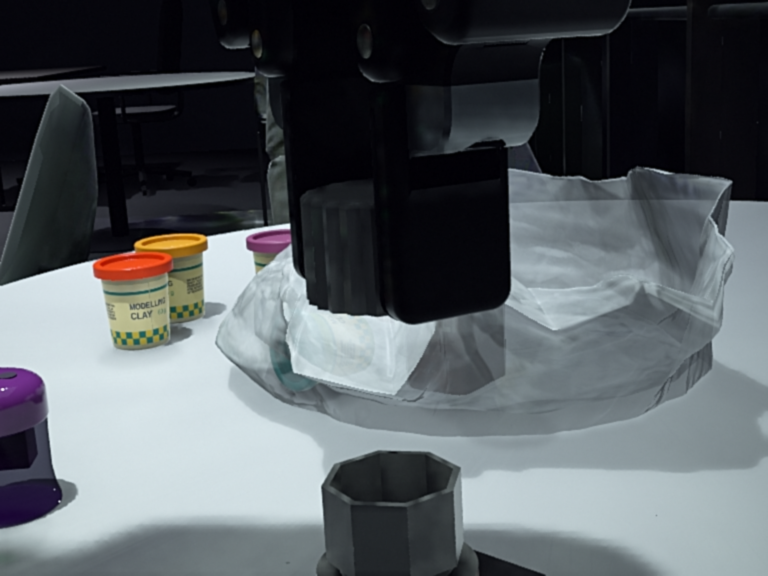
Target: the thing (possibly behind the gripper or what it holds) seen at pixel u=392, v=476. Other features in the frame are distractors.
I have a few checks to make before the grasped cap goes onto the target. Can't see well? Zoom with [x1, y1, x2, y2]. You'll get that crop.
[260, 146, 690, 576]
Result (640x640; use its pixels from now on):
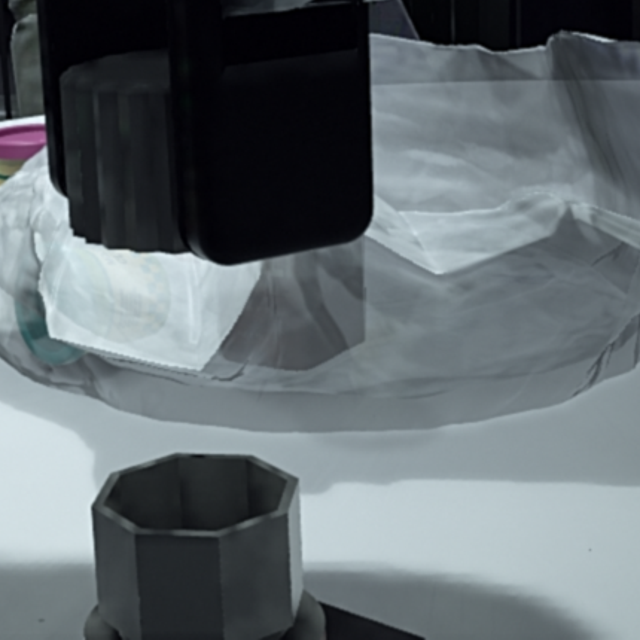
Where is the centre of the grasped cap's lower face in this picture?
(206, 218)
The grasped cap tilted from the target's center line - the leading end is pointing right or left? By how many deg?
1 deg right
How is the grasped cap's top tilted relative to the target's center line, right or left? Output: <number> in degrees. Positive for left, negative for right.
1
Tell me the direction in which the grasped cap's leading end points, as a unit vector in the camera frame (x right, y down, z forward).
[0.06, 0.97, 0.23]
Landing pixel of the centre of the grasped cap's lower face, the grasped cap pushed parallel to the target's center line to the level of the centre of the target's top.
(222, 515)
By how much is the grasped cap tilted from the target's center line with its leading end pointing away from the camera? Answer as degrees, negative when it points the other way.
-1
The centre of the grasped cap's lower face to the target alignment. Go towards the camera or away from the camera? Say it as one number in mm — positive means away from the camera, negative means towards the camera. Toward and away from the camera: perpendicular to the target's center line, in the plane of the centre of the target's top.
7.7
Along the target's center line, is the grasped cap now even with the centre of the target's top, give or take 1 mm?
no
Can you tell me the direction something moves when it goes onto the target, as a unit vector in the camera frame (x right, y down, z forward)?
[0.05, 0.97, 0.24]
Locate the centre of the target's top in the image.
(196, 491)
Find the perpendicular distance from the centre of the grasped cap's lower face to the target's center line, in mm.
8.3
